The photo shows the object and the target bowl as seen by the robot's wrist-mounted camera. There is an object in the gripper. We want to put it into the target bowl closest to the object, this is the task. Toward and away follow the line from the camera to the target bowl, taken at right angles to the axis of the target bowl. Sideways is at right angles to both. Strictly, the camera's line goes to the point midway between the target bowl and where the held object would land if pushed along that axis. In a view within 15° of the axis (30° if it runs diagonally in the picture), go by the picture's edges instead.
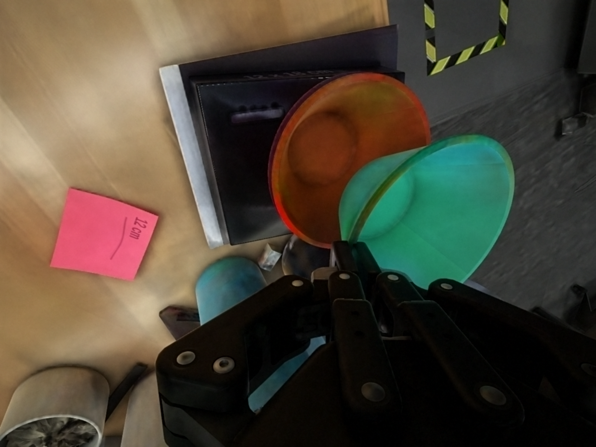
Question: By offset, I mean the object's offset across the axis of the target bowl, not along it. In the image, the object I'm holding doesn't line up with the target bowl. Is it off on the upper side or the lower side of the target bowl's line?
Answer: lower
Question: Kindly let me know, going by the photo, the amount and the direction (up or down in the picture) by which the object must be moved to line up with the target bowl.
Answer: Up, 9.2 mm
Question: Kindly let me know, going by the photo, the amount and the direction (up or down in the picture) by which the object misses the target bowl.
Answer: Down, 9.2 mm
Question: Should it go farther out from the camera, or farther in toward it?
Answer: Farther in toward the camera, 24.2 mm.
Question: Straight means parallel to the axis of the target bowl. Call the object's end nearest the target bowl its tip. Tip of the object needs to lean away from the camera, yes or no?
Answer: Yes
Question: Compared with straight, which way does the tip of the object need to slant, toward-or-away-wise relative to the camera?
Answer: Away from the camera
